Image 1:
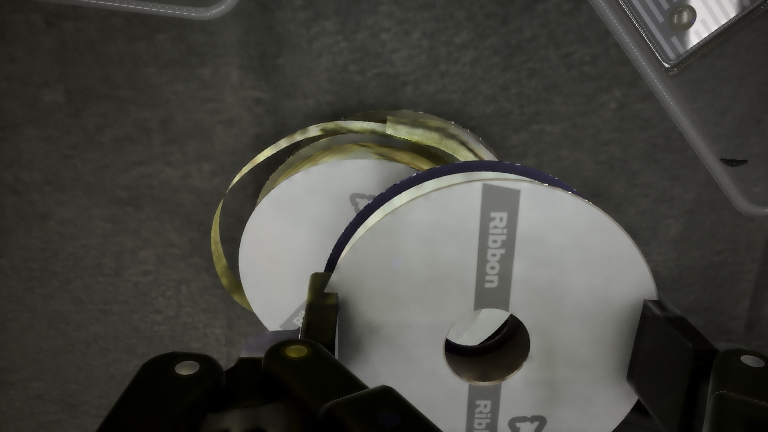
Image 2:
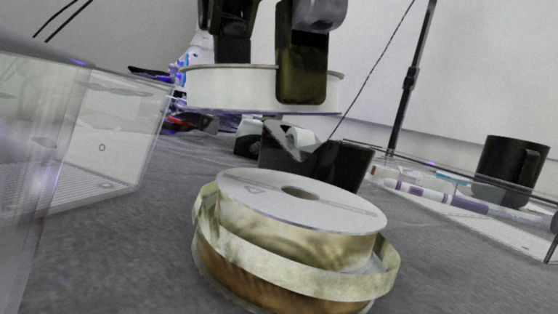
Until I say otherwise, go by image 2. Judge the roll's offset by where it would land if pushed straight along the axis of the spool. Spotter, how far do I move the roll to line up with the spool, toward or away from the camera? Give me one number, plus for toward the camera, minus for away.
+18 mm
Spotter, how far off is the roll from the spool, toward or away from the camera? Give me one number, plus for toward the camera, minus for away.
-18 mm
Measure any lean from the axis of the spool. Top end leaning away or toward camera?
toward
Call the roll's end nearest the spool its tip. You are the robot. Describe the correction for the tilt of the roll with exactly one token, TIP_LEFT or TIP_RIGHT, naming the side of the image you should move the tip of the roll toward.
TIP_LEFT
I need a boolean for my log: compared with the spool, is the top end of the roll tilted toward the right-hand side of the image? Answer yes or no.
no
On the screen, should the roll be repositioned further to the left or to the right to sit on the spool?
It should be repositioned further to the right.
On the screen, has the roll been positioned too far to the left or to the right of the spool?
It has been positioned too far to the left.
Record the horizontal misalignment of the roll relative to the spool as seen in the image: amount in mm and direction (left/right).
28 mm left
